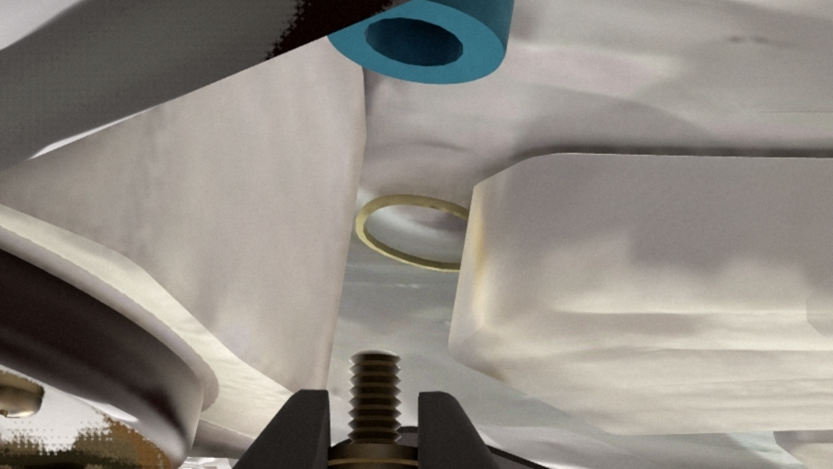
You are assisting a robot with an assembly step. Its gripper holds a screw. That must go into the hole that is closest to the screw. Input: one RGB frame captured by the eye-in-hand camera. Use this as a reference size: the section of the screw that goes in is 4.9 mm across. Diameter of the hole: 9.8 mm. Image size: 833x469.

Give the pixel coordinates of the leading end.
(375, 354)

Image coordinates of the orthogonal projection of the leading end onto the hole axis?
(357, 335)

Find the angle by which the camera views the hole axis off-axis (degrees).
63 degrees

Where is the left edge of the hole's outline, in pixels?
(363, 33)

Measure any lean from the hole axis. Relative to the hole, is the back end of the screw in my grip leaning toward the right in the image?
Yes

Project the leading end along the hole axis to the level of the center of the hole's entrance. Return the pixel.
(427, 72)

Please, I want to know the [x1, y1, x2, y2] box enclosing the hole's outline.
[364, 17, 463, 66]

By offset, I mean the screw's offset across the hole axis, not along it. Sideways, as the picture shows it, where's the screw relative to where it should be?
Too far right

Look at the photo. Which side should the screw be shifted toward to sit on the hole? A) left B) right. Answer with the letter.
A

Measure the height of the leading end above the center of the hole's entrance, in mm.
29.6 mm

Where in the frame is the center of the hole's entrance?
(413, 42)

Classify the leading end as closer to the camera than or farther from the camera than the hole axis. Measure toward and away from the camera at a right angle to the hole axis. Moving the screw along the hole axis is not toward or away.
farther

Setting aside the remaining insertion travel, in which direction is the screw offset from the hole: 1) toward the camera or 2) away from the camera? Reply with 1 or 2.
2
